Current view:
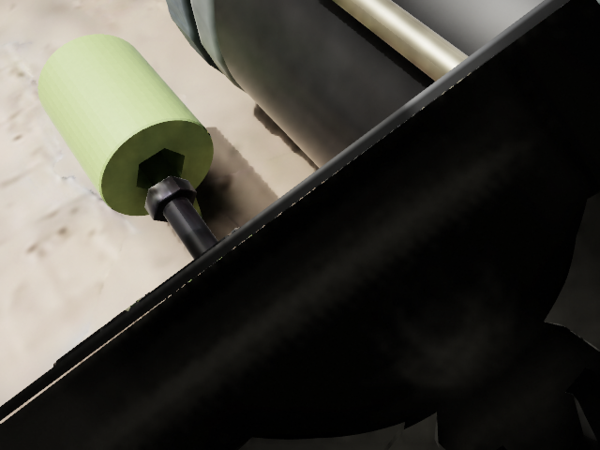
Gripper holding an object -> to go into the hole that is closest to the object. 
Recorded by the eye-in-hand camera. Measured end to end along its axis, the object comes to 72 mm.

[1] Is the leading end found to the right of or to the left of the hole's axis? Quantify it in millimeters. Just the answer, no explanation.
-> left, 2.3 mm

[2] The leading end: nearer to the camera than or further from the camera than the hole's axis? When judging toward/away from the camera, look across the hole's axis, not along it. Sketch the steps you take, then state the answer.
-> Leading end at [165, 192], hole at [160, 170]
Gap along the axis ≈ 3.8 mm
Pushed straight in, it lands at [158, 183]
Its miss has a component of 9.0 px further from the camera
Scale that way ≈ 2.5 px/mm
Offset = 9.0 / 2.5 = 3.6 mm
Answer: further

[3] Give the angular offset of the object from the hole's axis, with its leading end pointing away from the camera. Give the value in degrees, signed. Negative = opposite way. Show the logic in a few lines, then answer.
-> If it were straight, the object would be seen about 52° from end-on
It's seen about 56° from end-on
Its tail end leans 56 - 52 = 4° further from the camera, so its leading end points nearer to the camera
Answer: -4

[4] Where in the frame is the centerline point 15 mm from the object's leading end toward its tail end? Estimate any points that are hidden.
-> [194, 233]

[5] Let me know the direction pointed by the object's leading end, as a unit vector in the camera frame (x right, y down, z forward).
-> [-0.58, -0.72, 0.38]

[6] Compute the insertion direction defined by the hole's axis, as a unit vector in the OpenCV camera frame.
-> [-0.60, -0.67, 0.44]

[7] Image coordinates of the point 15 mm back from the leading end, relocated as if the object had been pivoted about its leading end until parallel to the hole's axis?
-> [194, 231]
